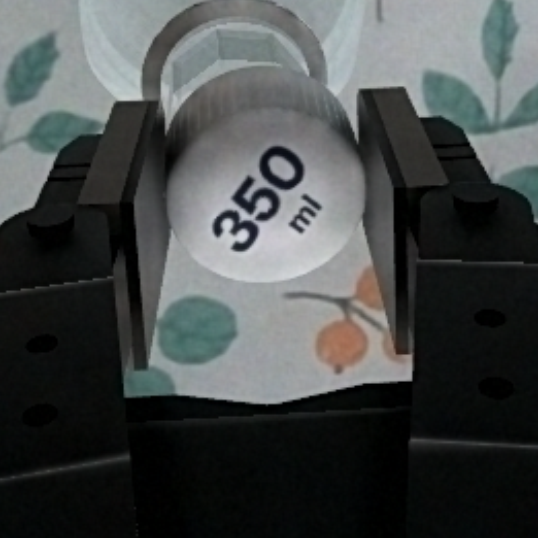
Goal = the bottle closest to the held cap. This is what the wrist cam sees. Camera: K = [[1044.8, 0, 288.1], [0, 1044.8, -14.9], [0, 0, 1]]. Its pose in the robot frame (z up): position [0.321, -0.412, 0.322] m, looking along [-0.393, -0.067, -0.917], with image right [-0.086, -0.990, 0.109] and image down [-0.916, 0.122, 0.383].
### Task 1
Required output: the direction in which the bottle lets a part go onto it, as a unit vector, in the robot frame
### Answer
[0.00, 0.00, -1.00]
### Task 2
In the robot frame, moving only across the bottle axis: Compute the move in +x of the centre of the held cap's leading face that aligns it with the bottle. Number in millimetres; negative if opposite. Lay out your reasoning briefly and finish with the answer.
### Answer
Move right ≈ -2.4 mm, along [0.02, -1.00, 0.00]
Move away from the camera ≈ -1.5 mm, along [-1.00, -0.02, 0.00]
x: -2.4 × 0.02 + -1.5 × -1.0 = 1.5 mm
Answer: 1.5
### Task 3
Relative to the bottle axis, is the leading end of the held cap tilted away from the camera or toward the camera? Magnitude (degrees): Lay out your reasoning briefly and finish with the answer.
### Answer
If it were straight, the held cap would be seen about 32° from end-on
It's seen about 30° from end-on
Its tail end leans 32 - 30 = 2° toward the camera, so its leading end points away from the camera
Answer: Away, 2°
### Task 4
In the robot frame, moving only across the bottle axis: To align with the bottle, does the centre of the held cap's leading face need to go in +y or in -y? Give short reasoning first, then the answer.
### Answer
Move right ≈ -2.4 mm, along [0.02, -1.00, 0.00]
Move away from the camera ≈ -1.5 mm, along [-1.00, -0.02, 0.00]
y: -2.4 × -1.0 + -1.5 × -0.02 = 2.4 mm
Answer: +y
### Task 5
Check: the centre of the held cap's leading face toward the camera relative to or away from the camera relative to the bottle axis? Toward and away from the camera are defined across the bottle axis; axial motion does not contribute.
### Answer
Away
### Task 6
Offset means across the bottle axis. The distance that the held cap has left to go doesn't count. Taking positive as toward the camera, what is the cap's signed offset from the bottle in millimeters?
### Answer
-1.5 mm
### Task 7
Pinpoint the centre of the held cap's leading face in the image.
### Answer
(259, 150)
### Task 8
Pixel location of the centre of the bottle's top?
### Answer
(240, 124)
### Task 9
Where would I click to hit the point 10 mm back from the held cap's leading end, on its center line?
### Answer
(265, 184)
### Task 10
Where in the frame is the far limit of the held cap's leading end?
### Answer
(271, 230)
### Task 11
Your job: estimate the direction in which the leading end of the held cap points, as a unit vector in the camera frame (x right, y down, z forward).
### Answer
[-0.11, -0.35, 0.93]
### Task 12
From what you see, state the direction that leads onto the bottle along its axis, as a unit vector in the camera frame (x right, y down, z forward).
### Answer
[-0.11, -0.38, 0.92]
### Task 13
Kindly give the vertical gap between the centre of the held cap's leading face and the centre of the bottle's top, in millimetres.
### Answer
6.3 mm
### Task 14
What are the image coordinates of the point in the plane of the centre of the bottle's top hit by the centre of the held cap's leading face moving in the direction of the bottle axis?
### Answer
(256, 130)
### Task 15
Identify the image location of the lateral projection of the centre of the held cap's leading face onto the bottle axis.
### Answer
(243, 144)
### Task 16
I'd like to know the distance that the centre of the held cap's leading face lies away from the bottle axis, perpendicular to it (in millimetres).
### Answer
2.8 mm
